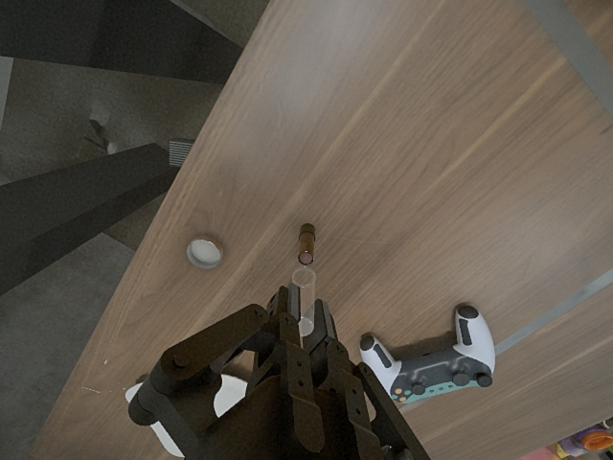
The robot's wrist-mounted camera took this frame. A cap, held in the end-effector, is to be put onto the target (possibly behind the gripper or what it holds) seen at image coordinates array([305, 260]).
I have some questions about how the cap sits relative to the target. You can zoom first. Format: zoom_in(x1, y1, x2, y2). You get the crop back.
zoom_in(250, 230, 350, 330)
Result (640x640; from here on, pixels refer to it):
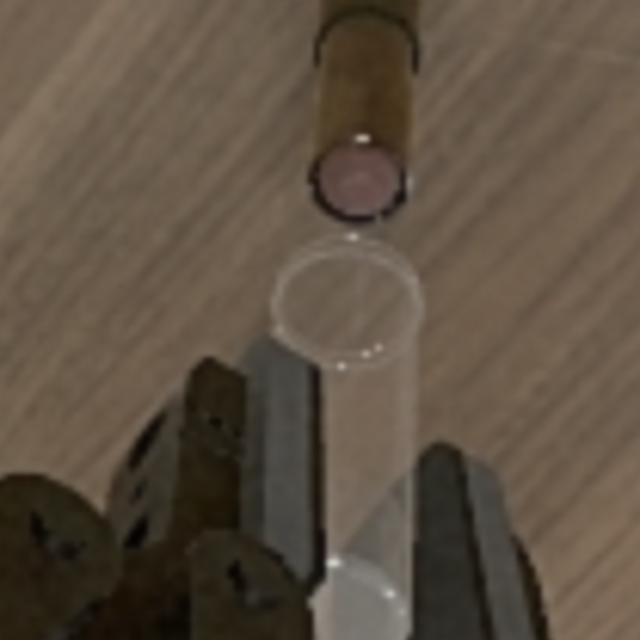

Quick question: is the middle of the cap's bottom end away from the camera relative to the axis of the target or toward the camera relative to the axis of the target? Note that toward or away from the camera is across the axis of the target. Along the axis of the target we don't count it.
toward

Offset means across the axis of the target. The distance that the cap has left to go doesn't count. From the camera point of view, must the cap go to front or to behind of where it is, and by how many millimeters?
To behind, 7 mm

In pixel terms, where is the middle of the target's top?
x=357, y=195

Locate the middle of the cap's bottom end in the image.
x=348, y=296

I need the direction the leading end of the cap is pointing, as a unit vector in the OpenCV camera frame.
[0.04, -0.45, 0.89]

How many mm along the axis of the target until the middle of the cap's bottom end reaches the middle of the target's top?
34 mm

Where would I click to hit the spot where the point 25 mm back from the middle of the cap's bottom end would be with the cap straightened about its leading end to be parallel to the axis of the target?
x=339, y=431

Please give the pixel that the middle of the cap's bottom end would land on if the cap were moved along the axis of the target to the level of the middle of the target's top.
x=358, y=153

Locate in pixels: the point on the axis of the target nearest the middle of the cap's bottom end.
x=347, y=342
